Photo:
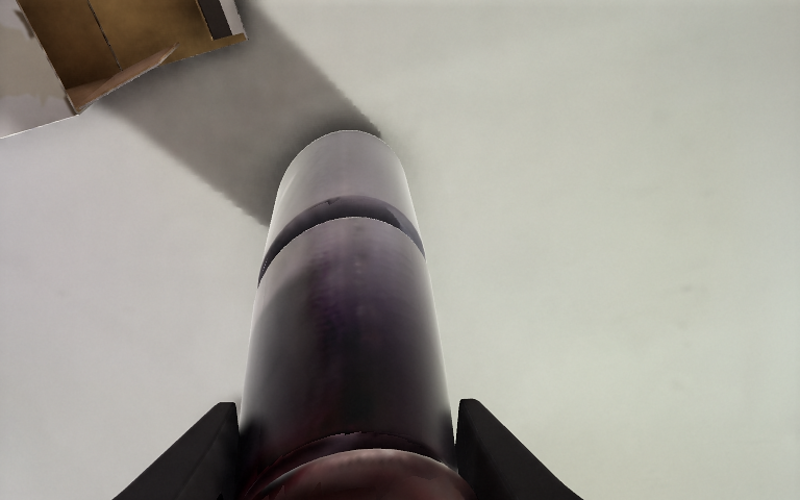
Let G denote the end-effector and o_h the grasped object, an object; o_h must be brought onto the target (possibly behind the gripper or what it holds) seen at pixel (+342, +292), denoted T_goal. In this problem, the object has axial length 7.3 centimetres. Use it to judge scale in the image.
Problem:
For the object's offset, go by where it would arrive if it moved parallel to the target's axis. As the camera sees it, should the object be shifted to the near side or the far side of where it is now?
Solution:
the near side
